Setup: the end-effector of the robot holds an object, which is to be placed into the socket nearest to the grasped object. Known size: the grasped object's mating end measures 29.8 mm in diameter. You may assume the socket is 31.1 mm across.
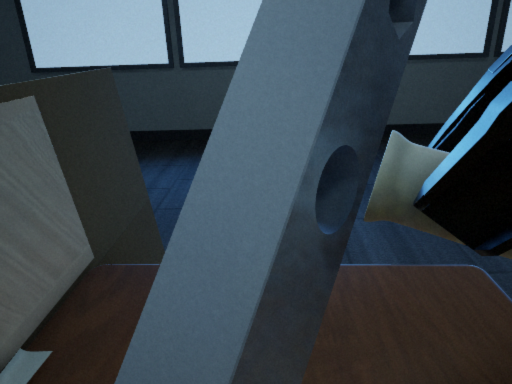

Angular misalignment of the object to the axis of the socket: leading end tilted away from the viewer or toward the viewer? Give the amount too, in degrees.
Toward, 19°
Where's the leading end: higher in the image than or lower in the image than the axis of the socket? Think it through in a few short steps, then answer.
Leading end at (377, 175), socket at (338, 190)
Gap along the axis ≈ 13.0 mm
Pushed straight in, it lands at (340, 168)
Its miss has a component of 21.3 px toward the top of the picture
Scale that way ≈ 2.95 px/mm
Offset = 21.3 / 2.95 = 7.2 mm
So: Higher
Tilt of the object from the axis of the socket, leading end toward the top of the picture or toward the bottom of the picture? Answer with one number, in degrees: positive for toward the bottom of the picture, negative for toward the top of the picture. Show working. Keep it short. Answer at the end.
Leading end at (377, 175)
10 mm back along its center line: (410, 185)
If it were straight, that would be at (409, 182)
The difference has a component of 2.7 px toward the bottom of the picture
At about 3.3 px/mm, that's 2.7 / 3.3 = 0.8 mm
Its tail end leans asin(0.8 / 10) = 5° that way, so its leading end points toward the top of the picture
So: -5
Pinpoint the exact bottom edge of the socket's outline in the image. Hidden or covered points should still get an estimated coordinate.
(329, 234)
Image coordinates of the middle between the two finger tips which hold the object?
(436, 206)
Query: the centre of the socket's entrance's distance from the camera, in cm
13.4 cm
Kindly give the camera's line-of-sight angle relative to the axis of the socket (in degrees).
65°
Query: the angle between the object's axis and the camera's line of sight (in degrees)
89°
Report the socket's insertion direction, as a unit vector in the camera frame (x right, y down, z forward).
[-0.78, -0.21, 0.60]
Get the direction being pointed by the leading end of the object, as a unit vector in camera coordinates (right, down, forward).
[-0.91, -0.30, 0.29]
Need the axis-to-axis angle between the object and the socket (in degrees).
20°
